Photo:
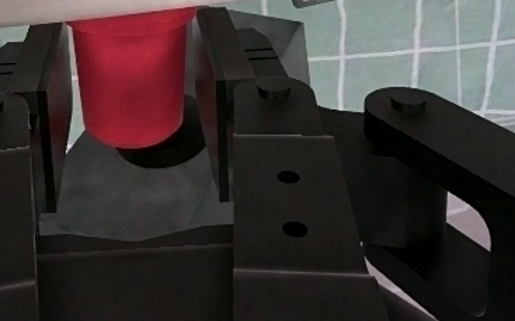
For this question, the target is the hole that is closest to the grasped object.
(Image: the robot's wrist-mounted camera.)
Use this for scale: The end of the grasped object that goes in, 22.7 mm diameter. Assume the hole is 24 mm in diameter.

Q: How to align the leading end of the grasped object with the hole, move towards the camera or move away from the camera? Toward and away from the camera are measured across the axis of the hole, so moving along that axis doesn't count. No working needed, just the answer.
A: Away

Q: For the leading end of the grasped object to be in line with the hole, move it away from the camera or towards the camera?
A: Away

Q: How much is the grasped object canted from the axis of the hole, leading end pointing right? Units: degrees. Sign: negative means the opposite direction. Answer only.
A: -11

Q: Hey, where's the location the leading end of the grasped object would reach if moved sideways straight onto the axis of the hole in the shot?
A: [151, 79]

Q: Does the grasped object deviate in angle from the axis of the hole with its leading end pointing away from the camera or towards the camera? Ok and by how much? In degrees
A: Towards, 14°

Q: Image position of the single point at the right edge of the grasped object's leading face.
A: [179, 123]

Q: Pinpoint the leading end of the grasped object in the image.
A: [133, 127]

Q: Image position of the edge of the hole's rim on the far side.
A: [154, 95]

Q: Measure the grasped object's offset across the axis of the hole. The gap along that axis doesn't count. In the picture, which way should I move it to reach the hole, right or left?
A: right

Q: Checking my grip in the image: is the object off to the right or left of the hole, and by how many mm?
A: Left, 6.4 mm

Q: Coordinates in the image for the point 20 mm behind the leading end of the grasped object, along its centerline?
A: [129, 37]

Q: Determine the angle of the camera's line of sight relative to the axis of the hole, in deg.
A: 47°

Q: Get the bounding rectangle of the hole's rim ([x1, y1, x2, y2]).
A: [113, 93, 214, 168]

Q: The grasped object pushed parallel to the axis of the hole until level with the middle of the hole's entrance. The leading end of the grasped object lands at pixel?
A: [146, 178]
